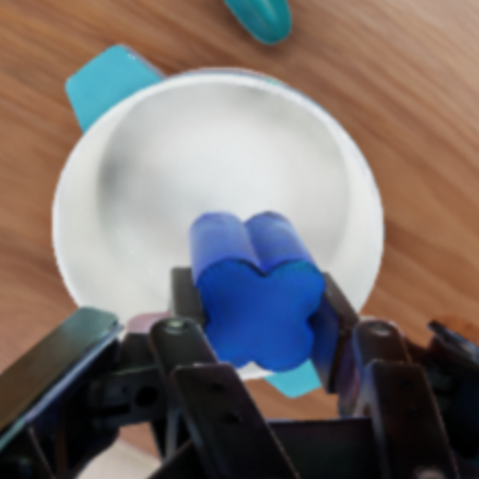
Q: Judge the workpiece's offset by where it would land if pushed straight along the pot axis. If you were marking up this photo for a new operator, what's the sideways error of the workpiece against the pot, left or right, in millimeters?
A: Right, 9 mm

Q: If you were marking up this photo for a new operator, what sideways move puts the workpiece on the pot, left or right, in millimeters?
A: Left, 9 mm

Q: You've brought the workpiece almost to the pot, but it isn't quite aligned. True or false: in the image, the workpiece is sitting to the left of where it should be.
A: False

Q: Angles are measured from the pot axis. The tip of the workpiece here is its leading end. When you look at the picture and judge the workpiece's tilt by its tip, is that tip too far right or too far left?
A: The tip is too far left.

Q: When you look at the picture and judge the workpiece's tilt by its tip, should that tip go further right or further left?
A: The tip should go further right.
